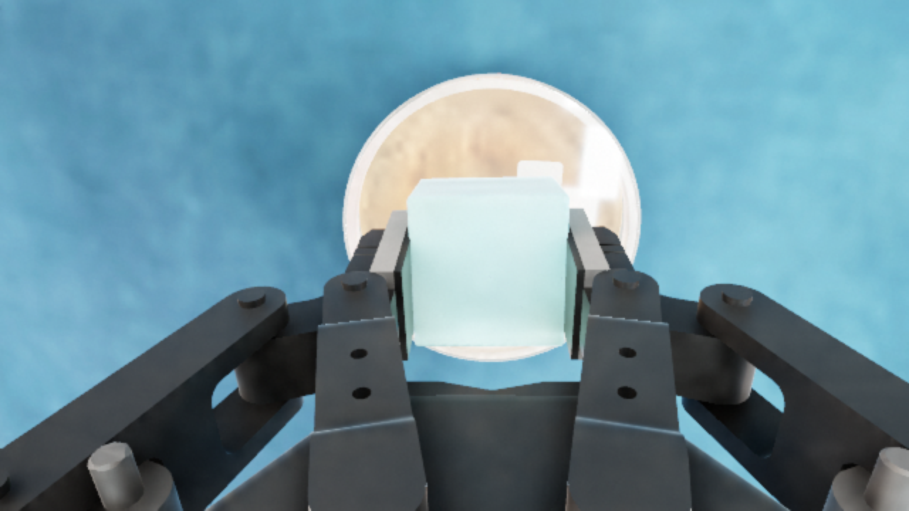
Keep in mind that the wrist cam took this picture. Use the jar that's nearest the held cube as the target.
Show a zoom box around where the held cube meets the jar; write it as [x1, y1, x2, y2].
[230, 0, 730, 500]
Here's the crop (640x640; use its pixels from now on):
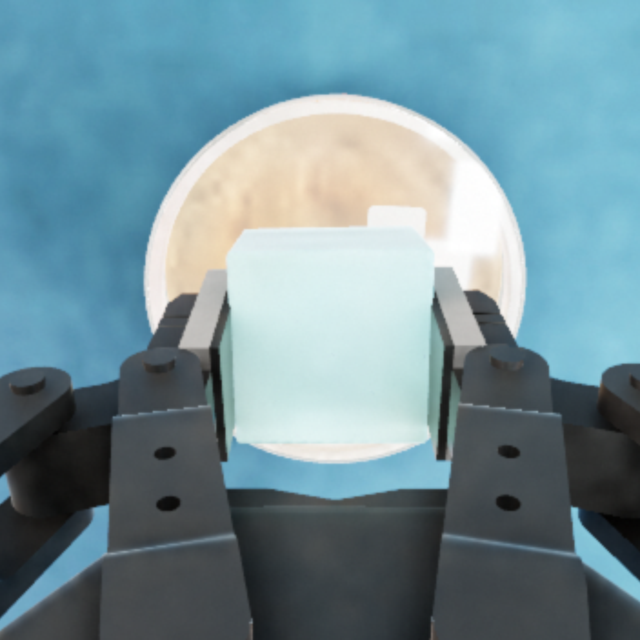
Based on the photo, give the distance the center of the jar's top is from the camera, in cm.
17.9 cm
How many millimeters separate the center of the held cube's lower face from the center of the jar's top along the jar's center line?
11.9 mm
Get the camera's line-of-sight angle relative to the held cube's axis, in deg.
13.7 deg
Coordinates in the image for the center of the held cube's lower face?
(329, 310)
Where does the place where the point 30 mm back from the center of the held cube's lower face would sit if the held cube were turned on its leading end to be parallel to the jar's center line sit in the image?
(329, 359)
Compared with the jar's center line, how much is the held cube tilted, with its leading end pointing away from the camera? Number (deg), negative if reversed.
3.6
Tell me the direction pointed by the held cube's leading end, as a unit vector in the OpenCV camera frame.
[0.04, -0.26, 0.97]
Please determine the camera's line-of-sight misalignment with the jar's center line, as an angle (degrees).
16.1 deg
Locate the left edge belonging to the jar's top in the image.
(144, 299)
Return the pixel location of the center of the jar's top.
(332, 295)
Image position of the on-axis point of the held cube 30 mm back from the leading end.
(330, 349)
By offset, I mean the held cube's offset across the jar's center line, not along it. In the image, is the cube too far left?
Yes
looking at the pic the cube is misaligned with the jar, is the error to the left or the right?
to the left
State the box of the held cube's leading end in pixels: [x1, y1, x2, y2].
[242, 224, 414, 390]
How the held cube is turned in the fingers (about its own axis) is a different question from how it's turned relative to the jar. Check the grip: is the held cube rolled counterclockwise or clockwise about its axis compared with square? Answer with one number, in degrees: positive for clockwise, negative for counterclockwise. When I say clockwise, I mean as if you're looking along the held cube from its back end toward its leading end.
-0.4
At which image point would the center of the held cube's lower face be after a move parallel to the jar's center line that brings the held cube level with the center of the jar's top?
(329, 295)
